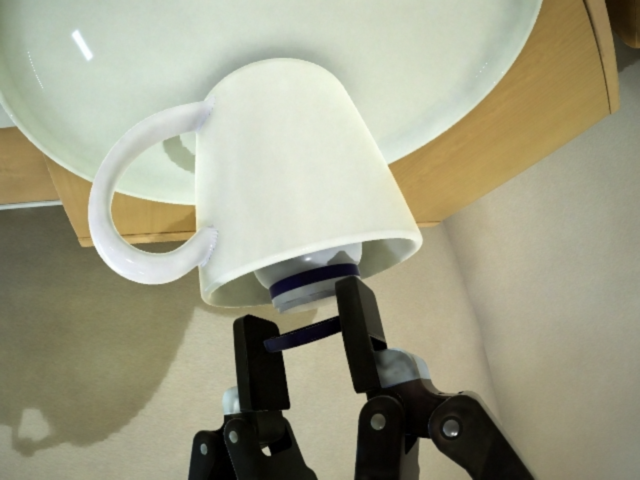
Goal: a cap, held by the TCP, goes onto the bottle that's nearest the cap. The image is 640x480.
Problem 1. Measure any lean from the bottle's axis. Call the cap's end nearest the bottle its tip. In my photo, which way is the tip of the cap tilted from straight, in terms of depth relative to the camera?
Toward the camera
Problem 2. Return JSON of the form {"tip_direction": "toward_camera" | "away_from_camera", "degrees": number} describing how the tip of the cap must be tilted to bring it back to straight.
{"tip_direction": "away_from_camera", "degrees": 3.5}
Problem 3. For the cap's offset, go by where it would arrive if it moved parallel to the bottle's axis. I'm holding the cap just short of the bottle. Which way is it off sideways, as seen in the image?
Left.
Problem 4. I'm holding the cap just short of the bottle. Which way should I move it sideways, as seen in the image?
Right.
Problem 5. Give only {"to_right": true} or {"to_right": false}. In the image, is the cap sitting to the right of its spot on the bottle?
{"to_right": false}
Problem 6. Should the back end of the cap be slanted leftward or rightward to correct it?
It should be slanted leftward.
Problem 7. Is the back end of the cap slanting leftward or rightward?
It slants rightward.
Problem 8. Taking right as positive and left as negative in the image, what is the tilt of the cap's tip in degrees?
-3.5°
